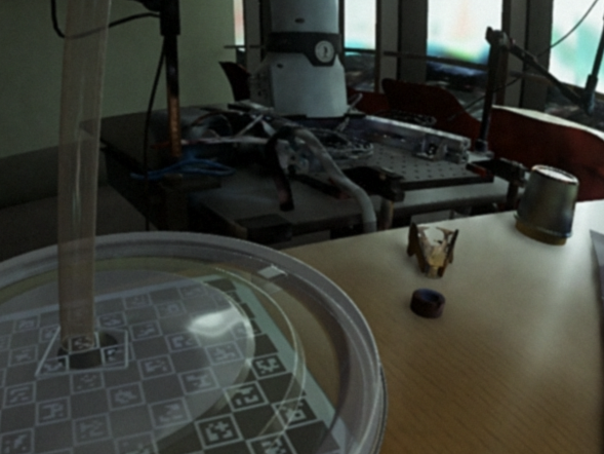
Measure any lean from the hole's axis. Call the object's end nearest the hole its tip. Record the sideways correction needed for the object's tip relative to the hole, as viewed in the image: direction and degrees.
Right, 10°
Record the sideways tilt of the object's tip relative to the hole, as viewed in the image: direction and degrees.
Left, 10°
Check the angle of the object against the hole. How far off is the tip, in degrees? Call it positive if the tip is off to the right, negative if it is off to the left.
-10°
